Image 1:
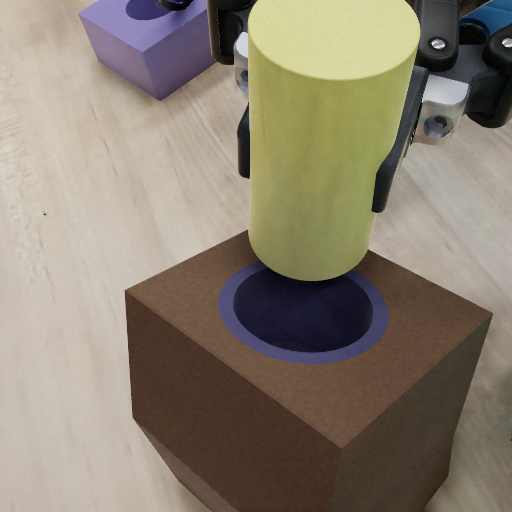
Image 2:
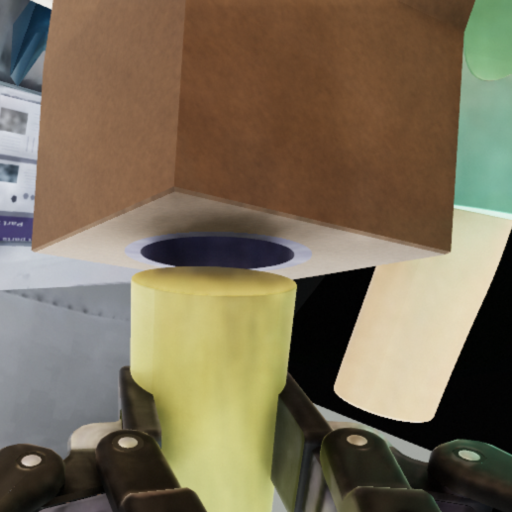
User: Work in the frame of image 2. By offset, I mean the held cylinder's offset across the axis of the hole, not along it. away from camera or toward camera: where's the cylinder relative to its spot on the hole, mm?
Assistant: toward camera, 24 mm
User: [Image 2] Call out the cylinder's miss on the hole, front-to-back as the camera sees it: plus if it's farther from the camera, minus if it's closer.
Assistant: -24 mm
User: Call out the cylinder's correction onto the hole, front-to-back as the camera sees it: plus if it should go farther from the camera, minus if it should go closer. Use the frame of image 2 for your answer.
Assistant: +24 mm
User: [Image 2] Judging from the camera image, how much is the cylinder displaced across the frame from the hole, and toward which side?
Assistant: 1 mm toward the left
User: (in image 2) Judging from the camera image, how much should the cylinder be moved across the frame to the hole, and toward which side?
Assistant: 1 mm toward the right
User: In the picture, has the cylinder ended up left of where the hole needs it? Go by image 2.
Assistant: Yes
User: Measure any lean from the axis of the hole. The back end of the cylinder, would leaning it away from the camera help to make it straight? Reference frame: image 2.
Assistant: No
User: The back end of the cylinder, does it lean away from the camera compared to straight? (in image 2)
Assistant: Yes
